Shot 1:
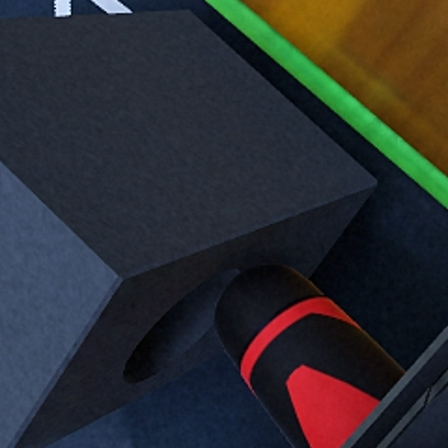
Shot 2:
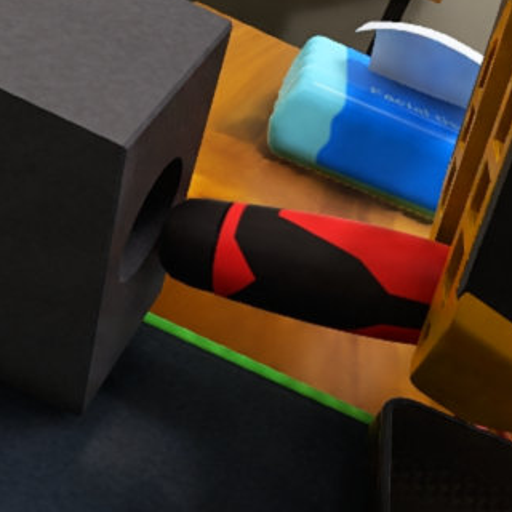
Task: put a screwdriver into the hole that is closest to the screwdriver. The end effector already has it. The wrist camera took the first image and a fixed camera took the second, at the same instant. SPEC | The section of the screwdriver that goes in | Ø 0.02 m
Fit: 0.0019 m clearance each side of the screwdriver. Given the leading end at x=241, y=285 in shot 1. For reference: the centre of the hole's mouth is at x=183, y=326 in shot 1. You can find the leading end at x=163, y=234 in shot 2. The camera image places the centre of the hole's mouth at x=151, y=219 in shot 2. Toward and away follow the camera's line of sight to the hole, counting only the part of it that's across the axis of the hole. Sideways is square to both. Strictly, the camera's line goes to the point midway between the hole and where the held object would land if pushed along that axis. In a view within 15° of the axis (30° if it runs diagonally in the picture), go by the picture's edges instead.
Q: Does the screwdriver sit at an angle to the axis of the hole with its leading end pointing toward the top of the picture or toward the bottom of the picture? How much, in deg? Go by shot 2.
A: down, 11.9°
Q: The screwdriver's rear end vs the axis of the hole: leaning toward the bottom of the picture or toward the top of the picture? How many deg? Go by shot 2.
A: up, 11.9°
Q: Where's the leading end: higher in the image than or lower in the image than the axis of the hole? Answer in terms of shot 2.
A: lower
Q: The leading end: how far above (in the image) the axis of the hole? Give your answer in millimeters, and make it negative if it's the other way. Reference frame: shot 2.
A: -1.5
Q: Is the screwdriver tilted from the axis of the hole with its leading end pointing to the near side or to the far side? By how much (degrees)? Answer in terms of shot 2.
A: far side, 8.0°
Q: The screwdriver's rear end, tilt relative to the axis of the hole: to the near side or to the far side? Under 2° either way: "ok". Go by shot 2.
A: near side
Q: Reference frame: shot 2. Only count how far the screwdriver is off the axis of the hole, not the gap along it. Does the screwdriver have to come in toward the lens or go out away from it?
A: in
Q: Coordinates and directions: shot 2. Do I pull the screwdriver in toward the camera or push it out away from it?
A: Pull it in toward the camera, 11.3 mm.
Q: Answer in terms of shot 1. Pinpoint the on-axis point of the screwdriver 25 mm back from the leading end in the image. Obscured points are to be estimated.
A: x=335, y=394
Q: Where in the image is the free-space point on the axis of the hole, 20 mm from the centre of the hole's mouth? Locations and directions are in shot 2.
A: x=255, y=268
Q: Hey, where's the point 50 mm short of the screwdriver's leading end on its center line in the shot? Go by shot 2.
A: x=423, y=294
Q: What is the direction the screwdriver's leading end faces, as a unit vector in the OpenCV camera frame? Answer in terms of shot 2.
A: [-0.96, -0.23, 0.14]
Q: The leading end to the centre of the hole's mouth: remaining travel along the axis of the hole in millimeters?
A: 0.9 mm
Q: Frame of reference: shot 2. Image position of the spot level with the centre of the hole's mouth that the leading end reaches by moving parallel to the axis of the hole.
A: x=159, y=232
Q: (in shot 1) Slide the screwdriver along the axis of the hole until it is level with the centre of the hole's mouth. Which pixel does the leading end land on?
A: x=238, y=282
